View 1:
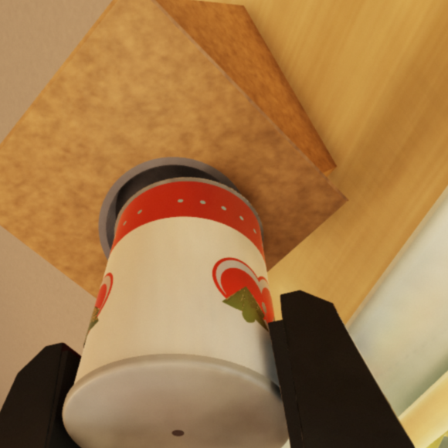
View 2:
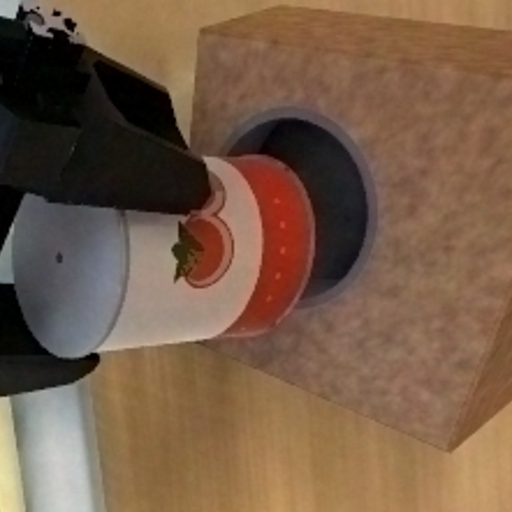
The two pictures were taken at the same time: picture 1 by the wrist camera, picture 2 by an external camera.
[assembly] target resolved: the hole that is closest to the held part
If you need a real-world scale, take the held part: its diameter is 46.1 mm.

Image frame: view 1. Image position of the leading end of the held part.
(189, 240)
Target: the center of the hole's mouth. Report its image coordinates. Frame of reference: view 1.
(174, 232)
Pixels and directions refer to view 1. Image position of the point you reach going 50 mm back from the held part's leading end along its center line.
(180, 388)
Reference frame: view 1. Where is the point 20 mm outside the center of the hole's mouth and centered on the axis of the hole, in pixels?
(171, 257)
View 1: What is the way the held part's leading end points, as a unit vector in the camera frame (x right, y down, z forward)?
[0.02, -0.62, 0.79]
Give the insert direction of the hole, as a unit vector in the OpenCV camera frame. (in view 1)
[0.00, -0.36, 0.93]
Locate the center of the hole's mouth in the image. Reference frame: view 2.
(284, 214)
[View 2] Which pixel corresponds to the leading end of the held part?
(244, 249)
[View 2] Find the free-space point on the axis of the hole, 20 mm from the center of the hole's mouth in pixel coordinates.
(238, 237)
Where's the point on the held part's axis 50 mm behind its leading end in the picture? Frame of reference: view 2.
(92, 256)
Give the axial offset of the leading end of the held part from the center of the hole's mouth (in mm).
13.7 mm
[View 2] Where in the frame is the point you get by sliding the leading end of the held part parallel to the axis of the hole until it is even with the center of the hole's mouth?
(275, 233)
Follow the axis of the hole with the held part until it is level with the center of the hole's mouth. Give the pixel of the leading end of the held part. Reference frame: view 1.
(190, 224)
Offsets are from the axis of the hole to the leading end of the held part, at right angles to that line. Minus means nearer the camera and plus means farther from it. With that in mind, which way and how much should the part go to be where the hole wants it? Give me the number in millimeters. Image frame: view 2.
-4.9 mm
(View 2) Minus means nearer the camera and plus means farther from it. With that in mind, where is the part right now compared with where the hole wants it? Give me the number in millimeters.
+4.9 mm
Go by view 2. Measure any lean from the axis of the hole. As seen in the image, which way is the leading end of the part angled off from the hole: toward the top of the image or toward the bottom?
bottom
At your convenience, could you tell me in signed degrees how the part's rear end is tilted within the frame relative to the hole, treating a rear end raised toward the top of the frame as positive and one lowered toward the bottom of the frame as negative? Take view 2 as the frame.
+17°
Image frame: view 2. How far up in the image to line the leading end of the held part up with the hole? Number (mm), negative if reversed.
3.5
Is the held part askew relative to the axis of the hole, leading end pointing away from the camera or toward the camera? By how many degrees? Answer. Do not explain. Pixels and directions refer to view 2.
Toward, 1 degree
